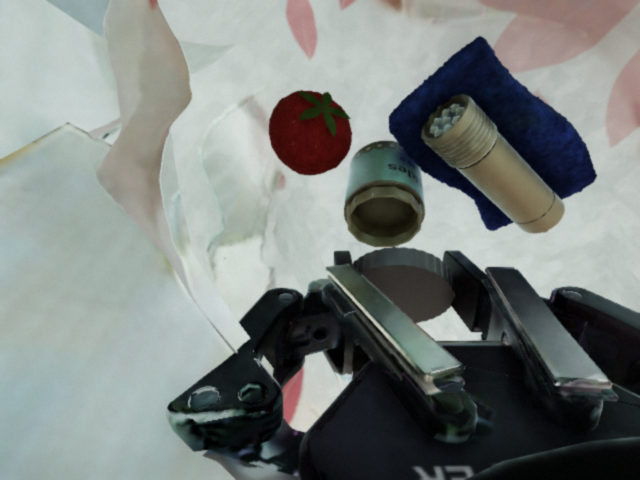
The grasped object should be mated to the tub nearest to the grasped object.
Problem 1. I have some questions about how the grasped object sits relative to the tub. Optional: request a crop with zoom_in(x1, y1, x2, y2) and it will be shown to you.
zoom_in(270, 150, 470, 350)
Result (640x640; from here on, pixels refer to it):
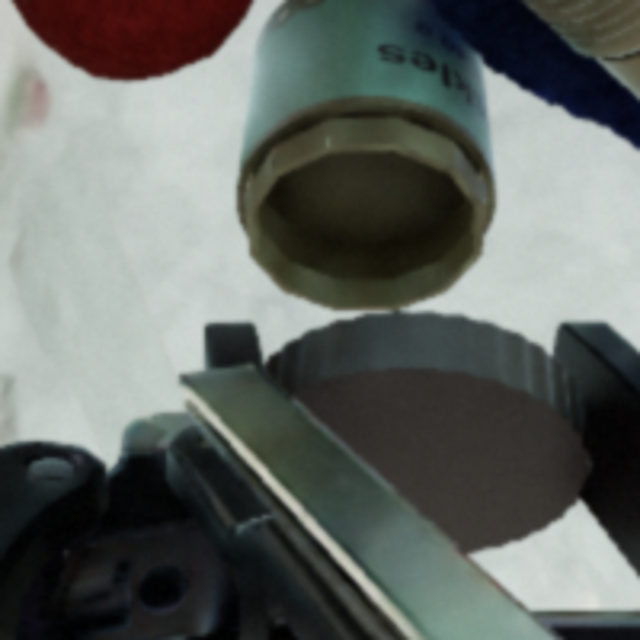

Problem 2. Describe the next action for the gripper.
Shift the grasped object 7.1 mm to the left and 3.7 mm further from the camera. Then guide it straight on.
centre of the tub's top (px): (363, 235)
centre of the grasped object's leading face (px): (409, 417)
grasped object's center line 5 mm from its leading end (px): (409, 445)
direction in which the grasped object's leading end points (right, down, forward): [0.14, -0.74, 0.66]
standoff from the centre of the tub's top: 42.1 mm
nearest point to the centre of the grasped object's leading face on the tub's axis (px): (361, 430)
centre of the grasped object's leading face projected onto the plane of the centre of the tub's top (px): (404, 219)
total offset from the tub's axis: 8.1 mm
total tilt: 0.6 deg
